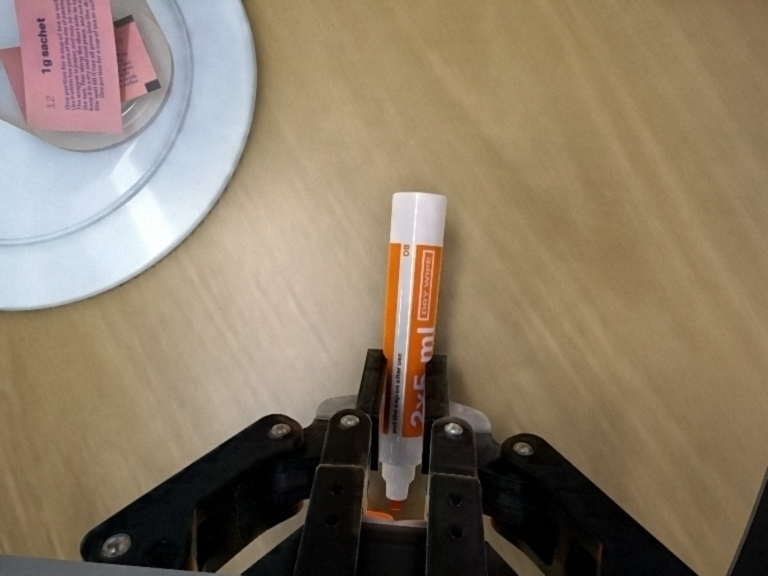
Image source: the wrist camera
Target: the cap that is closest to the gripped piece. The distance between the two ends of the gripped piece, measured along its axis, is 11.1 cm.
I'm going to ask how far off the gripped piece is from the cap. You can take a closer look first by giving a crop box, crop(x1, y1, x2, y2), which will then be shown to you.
crop(340, 430, 470, 560)
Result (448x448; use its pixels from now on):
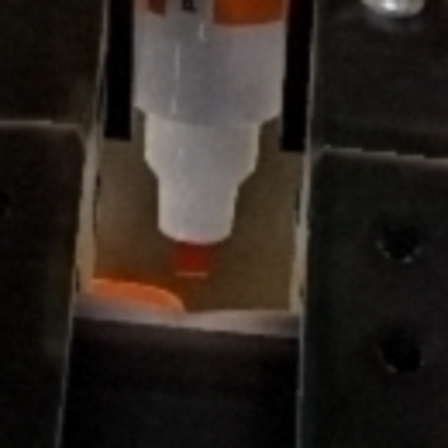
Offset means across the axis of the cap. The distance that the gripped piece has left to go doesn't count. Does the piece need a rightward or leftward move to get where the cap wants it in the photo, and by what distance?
Leftward, 8.0 mm
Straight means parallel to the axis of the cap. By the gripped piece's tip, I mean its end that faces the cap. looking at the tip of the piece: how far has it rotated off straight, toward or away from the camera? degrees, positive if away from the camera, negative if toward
+11.7°
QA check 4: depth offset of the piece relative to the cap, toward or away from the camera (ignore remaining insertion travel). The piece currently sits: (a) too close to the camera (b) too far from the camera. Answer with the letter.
a
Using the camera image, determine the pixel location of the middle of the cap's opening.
[111, 297]
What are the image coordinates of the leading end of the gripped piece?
[190, 281]
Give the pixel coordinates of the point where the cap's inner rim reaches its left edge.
[48, 291]
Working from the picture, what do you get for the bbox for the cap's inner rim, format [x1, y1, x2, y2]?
[49, 281, 173, 313]
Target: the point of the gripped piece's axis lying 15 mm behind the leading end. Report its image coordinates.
[201, 137]
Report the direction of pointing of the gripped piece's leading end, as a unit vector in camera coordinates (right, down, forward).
[-0.08, 1.00, 0.05]
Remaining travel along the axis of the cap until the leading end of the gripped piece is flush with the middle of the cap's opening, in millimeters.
2.7 mm
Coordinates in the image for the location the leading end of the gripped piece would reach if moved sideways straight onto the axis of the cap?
[113, 269]
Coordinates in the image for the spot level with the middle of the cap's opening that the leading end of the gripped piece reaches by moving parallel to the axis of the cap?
[188, 309]
